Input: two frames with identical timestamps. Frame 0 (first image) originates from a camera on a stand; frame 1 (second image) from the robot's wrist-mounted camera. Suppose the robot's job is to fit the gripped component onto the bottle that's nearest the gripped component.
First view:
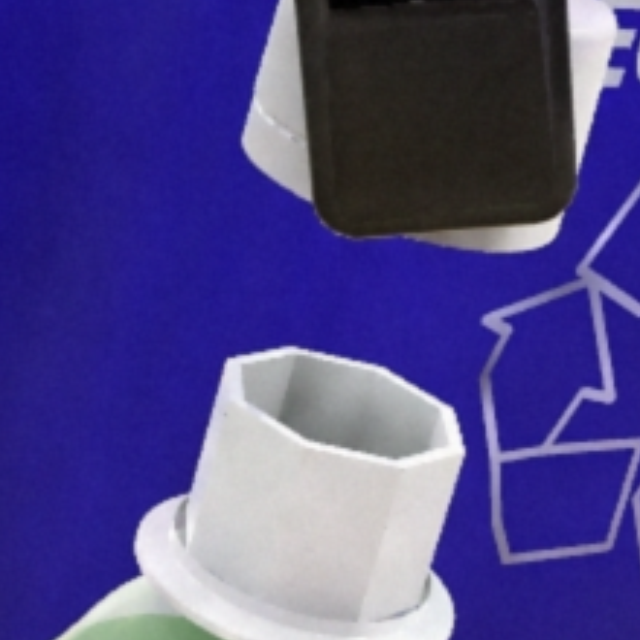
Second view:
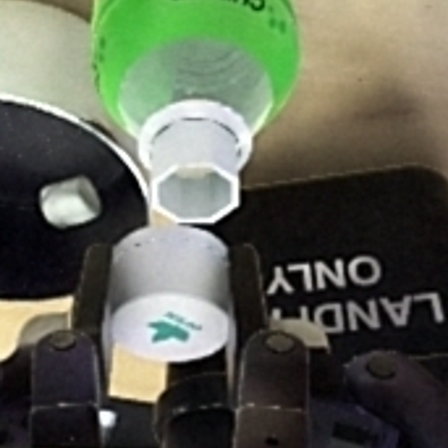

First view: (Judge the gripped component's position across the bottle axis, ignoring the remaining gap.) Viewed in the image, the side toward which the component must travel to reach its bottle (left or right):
Right

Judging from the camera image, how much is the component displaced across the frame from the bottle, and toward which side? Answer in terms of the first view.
0.8 mm toward the left

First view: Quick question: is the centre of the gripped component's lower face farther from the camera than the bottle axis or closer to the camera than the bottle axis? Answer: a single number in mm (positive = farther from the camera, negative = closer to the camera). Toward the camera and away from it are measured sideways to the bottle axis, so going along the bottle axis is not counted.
-6.2

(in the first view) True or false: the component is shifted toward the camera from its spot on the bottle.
True
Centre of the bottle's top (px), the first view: (344, 404)
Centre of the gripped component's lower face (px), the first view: (398, 185)
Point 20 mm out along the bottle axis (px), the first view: (399, 215)
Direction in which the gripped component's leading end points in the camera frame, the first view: [-0.25, 0.93, 0.27]
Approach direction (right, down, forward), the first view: [-0.25, 0.93, 0.28]
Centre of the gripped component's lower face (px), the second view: (170, 262)
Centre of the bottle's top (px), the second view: (194, 194)
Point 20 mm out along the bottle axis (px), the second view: (194, 251)
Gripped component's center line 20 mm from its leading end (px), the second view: (170, 329)
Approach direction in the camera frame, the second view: [0.06, -0.81, 0.59]
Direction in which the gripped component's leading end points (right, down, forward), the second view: [0.05, -0.81, 0.58]
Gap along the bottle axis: 24.7 mm
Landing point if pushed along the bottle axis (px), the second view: (172, 190)
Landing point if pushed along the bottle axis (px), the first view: (329, 426)
